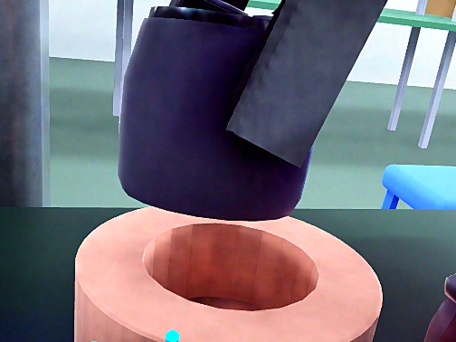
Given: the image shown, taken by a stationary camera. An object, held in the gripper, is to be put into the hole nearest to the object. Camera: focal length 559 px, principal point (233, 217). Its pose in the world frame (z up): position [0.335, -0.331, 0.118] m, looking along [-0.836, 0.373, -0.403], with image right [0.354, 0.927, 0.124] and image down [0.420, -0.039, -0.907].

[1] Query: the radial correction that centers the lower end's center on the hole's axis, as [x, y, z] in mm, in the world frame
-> [0.1, 9.5, 0.0]
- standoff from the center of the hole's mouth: 21 mm
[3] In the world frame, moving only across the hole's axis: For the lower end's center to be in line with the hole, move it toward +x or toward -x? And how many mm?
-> 0 mm
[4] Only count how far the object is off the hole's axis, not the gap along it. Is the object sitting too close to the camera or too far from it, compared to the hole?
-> Too close
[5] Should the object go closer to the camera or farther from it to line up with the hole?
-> Farther
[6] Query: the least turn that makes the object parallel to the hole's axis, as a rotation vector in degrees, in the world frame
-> [4, 8, 0]
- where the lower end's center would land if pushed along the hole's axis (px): (201, 262)
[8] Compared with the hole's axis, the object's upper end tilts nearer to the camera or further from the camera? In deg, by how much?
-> further, 9 degrees
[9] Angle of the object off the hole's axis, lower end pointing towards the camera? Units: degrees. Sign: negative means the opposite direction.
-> 9
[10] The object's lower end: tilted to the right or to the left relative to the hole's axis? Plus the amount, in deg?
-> left, 1 degree
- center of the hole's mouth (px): (231, 260)
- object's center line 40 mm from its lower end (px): (229, 47)
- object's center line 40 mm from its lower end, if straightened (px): (226, 48)
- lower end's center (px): (208, 195)
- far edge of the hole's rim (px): (234, 224)
